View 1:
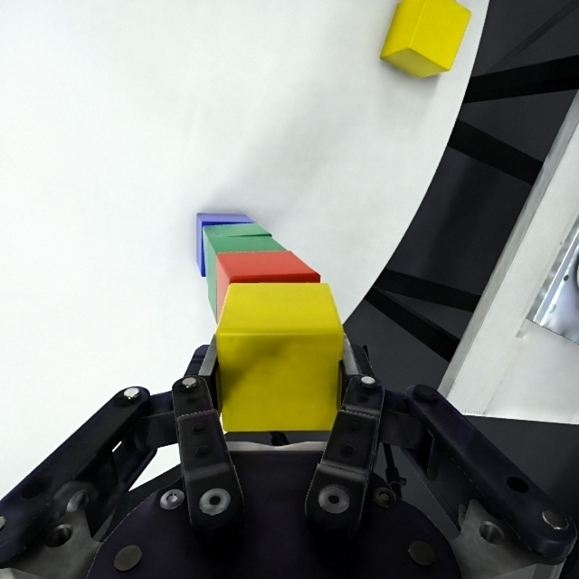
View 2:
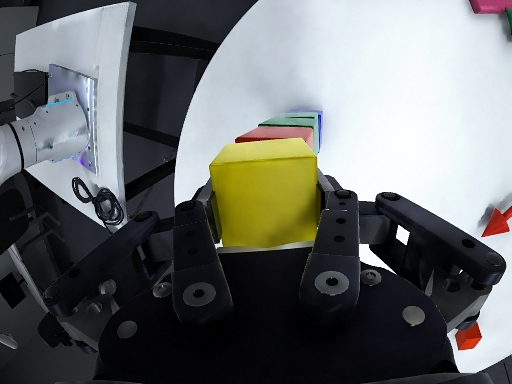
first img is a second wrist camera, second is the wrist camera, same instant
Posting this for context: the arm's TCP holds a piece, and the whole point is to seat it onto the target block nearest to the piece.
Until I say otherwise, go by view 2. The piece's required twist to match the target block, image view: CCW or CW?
CW
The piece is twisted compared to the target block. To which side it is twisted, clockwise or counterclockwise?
Counterclockwise
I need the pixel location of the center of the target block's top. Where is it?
(269, 172)
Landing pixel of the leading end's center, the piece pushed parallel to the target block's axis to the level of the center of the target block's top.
(270, 172)
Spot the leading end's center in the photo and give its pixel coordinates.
(266, 177)
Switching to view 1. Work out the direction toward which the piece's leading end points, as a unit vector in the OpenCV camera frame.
[-0.01, -0.37, 0.93]
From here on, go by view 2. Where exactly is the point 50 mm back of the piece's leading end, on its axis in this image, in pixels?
(268, 211)
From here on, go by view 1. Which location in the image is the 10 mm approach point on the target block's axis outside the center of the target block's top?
(281, 327)
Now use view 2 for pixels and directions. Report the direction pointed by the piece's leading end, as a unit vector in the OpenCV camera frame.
[0.03, -0.38, 0.92]
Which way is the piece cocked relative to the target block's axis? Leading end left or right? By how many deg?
Left, 17°
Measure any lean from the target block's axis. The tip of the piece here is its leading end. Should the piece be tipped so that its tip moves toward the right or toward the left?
Its tip should move toward the right.
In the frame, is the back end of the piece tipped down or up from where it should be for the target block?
up
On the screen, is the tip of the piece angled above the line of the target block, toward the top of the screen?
No
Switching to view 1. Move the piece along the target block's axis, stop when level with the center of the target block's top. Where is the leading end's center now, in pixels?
(275, 319)
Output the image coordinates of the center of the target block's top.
(276, 319)
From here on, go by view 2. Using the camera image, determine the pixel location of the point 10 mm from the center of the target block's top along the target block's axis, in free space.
(265, 177)
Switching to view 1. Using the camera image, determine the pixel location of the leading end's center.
(279, 326)
